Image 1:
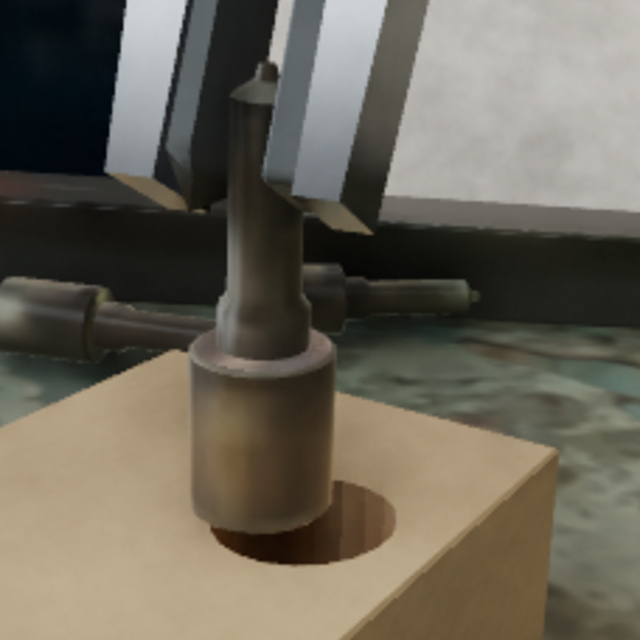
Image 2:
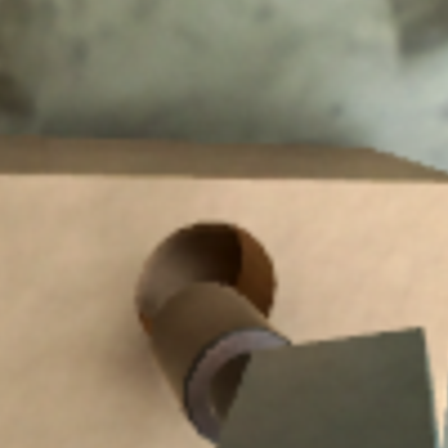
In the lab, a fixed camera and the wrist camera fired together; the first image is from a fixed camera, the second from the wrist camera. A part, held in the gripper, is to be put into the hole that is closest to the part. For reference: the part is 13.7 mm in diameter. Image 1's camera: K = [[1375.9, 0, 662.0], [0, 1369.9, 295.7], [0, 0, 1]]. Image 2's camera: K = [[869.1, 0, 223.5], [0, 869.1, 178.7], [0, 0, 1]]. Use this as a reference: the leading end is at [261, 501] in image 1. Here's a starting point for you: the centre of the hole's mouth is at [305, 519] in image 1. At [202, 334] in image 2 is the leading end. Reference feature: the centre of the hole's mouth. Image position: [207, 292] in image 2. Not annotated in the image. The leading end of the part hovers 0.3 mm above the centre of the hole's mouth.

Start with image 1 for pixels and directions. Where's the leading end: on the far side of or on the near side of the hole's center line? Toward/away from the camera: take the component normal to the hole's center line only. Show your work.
Image 1: leading end at [261, 501], hole at [305, 519]
Image 2: leading end at [202, 334], hole at [207, 292]
Let g be the gap along the axis, d the offset away from image 1's camera, and s the offset to the right in image 1
s ≈ -4.3 mm
In image 1 it looks 1.8 mm out along the axis: 0.88 g + 0.48 d + 0.01 s = 1.8
In image 2 it looks -3.9 mm across the axis (right is positive): -0.99 d + 0.15 s = -3.9
Solving: g = 0.3 mm, d = 3.3 mm
Final answer: far side
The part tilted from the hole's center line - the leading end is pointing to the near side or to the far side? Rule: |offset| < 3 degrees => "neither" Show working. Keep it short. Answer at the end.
If it were straight, the part would be seen about 62° from end-on
It's seen about 61° from end-on
Its rear end leans 62 - 61 = 1° to the near side, so its leading end points to the far side
Final answer: neither
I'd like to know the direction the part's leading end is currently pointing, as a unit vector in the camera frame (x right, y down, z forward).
[-0.11, 0.94, 0.33]
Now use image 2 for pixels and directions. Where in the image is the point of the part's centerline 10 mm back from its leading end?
[226, 364]
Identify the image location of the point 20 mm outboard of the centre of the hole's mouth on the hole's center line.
[258, 351]
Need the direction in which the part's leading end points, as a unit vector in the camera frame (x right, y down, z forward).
[-0.29, -0.17, 0.94]
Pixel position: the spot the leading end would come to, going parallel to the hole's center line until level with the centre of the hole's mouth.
[202, 334]
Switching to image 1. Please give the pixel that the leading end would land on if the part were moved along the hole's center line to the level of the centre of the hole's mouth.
[261, 504]
